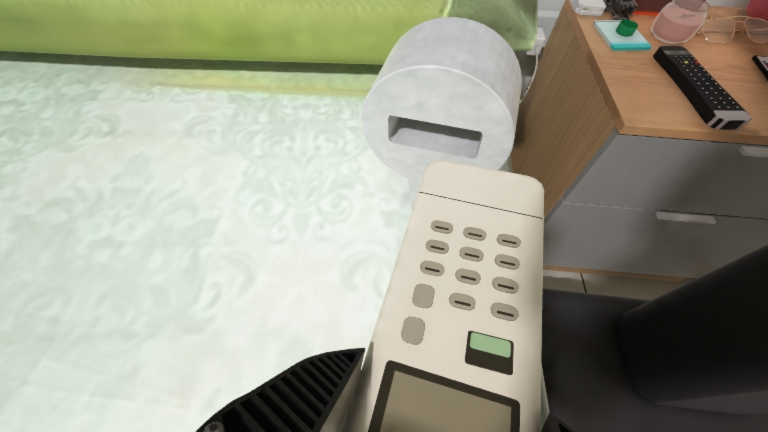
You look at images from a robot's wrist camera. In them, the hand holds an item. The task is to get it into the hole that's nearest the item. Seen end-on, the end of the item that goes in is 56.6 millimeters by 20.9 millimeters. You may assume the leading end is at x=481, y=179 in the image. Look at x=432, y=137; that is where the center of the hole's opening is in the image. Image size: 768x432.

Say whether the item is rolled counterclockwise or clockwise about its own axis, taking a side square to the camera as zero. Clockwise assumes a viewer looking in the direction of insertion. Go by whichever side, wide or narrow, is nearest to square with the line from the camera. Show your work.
Across its leading end, its midline runs from x=434, y=171 to x=530, y=189
Square to the camera, that would run from x=434, y=173 to x=531, y=186
So it's rolled about 5° clockwise
Final answer: clockwise
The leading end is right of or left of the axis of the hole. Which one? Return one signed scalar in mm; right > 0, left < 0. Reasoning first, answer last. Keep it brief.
Leading end at x=481, y=179, hole at x=432, y=137
Gap along the axis ≈ 37.5 mm
Pushed straight in, it lands at x=490, y=131
Its miss has a component of 54.3 px right
Scale that way ≈ 1.69 px/mm
Offset = 54.3 / 1.69 = 32.1 mm
Final answer: 32.1
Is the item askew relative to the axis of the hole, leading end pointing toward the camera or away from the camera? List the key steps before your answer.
If it were straight, the item would be seen about 48° from end-on
It's seen about 44° from end-on
Its back end leans 48 - 44 = 4° toward the camera, so its leading end points away from the camera
Final answer: away
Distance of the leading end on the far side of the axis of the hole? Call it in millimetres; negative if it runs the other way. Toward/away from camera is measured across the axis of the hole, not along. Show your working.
Leading end at x=481, y=179, hole at x=432, y=137
Gap along the axis ≈ 37.5 mm
Pushed straight in, it lands at x=490, y=131
Its miss has a component of 18.0 px toward the camera
Scale that way ≈ 1.29 px/mm
Offset = 18.0 / 1.29 = 14.0 mm
Final answer: -14.0
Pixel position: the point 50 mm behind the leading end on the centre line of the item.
x=467, y=260
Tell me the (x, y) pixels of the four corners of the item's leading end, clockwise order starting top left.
x=436, y=156, x=537, y=174, x=524, y=202, x=432, y=184
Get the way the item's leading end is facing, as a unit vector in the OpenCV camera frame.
[0.29, -0.75, 0.59]
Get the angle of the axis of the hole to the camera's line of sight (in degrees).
43 degrees
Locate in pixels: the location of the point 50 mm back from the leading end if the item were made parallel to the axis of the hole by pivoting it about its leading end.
x=464, y=264
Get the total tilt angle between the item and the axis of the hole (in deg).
5 degrees
